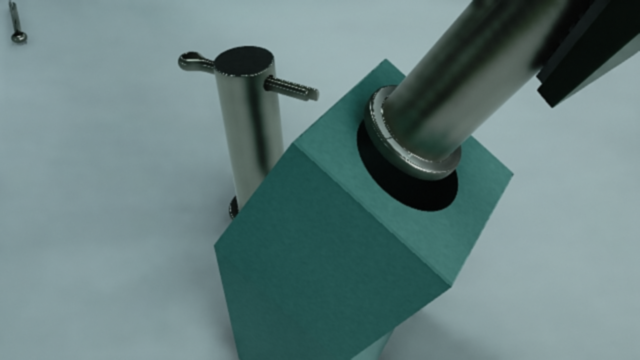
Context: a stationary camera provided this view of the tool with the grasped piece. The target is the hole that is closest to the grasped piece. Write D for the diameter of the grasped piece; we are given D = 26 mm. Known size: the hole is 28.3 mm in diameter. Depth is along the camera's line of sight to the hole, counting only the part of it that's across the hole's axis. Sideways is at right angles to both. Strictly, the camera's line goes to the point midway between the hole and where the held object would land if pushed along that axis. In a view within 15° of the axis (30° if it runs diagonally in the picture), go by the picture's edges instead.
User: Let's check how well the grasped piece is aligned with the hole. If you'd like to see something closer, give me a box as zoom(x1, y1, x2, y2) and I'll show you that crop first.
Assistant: zoom(260, 0, 600, 340)
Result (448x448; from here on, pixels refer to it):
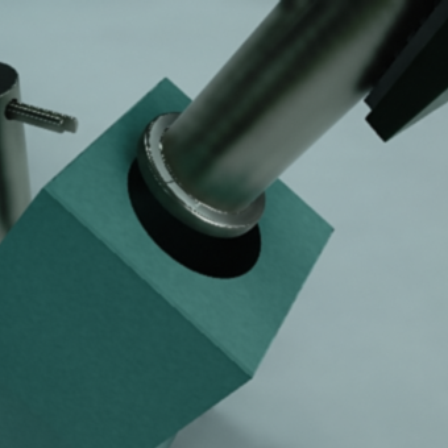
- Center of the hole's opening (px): [196, 210]
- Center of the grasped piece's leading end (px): [196, 179]
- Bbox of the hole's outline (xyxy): [127, 146, 260, 278]
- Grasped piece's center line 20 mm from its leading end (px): [266, 106]
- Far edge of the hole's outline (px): [227, 176]
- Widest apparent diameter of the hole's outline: 160 px
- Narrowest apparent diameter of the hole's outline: 97 px
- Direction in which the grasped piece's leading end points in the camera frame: [-0.48, 0.55, 0.68]
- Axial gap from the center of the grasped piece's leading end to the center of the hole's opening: 1.9 mm
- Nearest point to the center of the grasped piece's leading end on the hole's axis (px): [202, 204]
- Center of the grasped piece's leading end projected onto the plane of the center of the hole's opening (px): [190, 185]
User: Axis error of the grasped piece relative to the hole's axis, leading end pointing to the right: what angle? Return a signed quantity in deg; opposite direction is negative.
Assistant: 0
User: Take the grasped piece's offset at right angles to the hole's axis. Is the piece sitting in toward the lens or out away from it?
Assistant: out
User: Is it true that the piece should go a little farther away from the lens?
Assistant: No
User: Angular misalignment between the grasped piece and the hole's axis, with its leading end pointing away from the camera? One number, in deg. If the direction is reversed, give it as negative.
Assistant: -1
